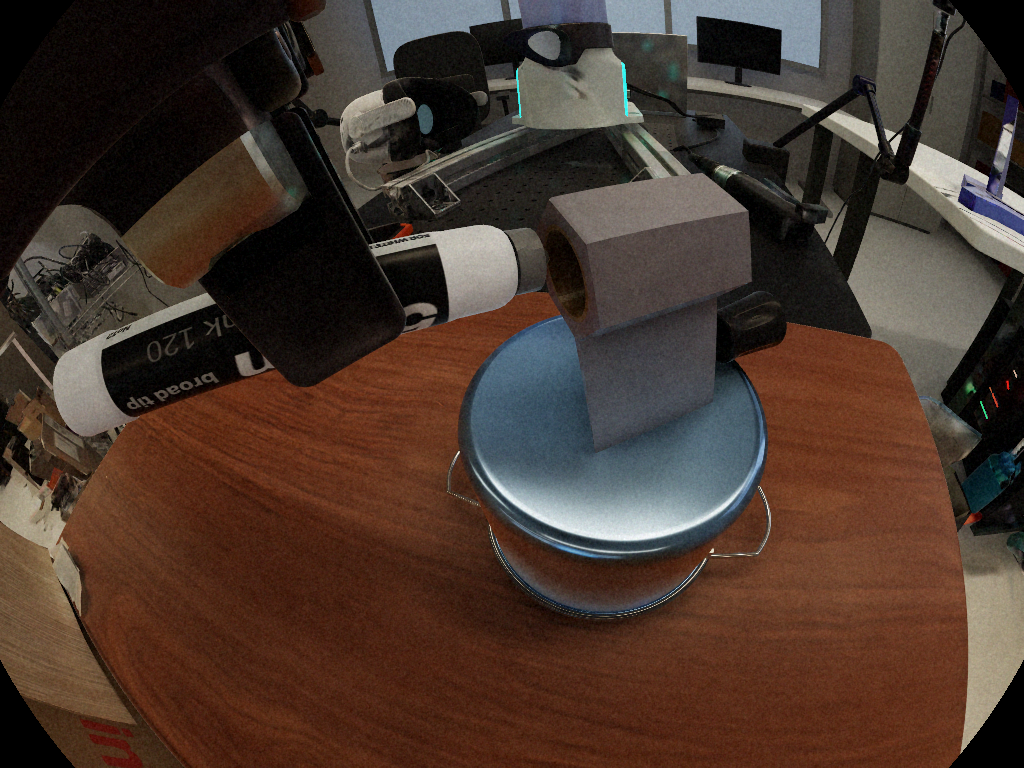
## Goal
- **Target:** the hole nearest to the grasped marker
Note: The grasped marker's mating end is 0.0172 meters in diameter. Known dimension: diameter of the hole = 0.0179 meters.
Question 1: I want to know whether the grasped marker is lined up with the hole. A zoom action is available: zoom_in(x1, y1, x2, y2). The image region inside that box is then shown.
zoom_in(340, 80, 620, 360)
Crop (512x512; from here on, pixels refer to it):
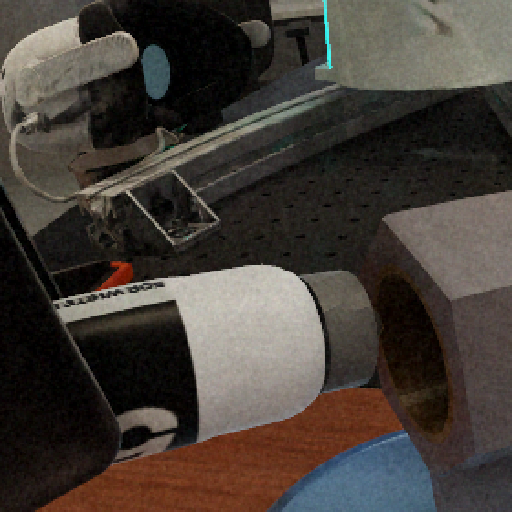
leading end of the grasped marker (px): [381, 322]
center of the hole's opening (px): [410, 354]
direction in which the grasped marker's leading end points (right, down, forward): [0.91, -0.27, 0.31]
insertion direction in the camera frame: [0.94, -0.33, 0.13]
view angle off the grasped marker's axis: 63°

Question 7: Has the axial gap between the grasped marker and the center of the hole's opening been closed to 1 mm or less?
yes
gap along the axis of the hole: 1.0 mm
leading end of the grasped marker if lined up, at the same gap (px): [402, 357]
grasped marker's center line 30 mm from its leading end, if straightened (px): [116, 404]
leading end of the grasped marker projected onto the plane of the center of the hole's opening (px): [389, 320]

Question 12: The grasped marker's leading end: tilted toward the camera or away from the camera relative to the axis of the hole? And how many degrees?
away, 10°

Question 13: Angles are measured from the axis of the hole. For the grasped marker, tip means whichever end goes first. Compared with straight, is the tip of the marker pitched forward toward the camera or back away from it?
The tip is pitched back away from the camera.

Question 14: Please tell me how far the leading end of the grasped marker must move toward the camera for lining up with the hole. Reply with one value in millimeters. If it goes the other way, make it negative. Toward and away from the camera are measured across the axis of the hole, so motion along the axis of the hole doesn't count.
3.7

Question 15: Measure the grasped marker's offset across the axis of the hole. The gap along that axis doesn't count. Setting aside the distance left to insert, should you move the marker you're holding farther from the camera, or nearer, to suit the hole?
Nearer

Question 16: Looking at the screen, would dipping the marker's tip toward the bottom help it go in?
No

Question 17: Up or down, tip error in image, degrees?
Down 5°
